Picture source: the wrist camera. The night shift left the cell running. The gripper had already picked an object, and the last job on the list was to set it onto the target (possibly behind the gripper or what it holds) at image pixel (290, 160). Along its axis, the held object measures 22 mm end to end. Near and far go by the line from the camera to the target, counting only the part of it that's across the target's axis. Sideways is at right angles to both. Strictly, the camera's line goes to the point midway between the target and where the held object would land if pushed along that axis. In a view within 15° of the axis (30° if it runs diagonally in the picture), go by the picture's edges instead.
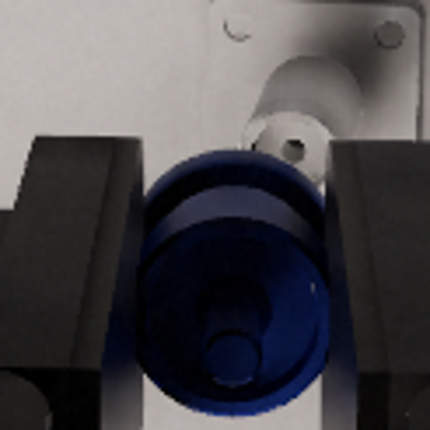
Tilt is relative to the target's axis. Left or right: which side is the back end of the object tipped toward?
Right
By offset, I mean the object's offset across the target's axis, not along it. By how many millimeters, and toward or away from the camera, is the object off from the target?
1.6 mm toward the camera.
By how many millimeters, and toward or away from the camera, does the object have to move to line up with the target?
1.6 mm away from the camera.
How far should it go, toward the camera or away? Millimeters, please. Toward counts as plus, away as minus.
-1.6 mm
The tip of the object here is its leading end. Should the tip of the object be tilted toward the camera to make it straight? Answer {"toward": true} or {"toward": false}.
{"toward": true}
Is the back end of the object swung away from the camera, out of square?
No
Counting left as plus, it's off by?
1.3 mm
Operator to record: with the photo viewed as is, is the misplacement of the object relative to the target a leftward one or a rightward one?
Leftward
